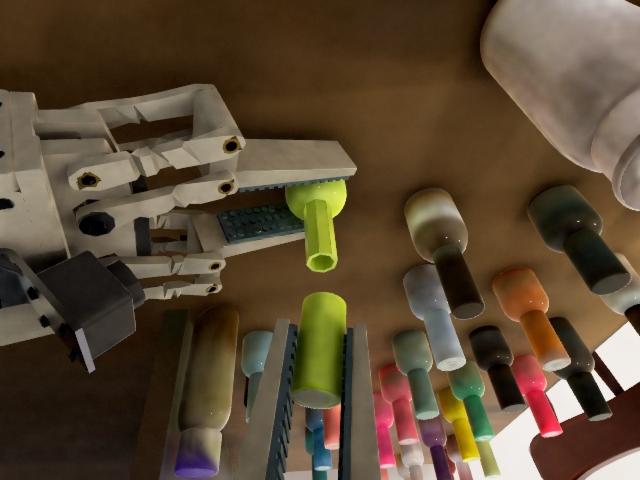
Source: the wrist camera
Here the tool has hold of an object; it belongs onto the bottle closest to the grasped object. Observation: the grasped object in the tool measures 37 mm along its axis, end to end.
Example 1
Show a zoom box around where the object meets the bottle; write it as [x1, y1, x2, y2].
[230, 230, 470, 470]
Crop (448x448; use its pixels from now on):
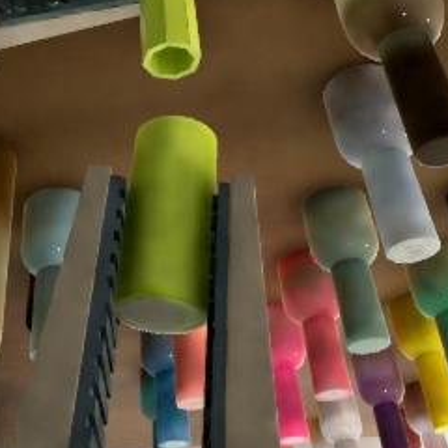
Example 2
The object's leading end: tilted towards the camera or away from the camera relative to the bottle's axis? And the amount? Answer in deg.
away, 1 deg
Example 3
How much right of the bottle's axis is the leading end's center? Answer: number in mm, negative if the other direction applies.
-0.5
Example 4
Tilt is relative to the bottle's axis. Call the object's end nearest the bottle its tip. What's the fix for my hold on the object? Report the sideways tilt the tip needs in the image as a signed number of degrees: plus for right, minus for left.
-9°
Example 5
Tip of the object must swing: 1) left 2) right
1
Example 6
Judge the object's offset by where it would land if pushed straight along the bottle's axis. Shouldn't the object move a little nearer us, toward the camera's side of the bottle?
Yes
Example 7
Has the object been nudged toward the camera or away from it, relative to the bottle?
Away from it
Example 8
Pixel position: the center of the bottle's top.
[171, 61]
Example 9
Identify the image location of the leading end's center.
[176, 138]
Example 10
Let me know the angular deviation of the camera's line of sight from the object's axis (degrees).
55 deg
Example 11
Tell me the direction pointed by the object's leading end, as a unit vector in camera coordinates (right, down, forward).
[0.08, -0.71, 0.70]
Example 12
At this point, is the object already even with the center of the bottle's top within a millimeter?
no
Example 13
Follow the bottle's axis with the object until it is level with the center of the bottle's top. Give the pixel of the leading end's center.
[170, 71]
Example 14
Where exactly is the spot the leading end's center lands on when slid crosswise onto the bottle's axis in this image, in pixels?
[178, 128]
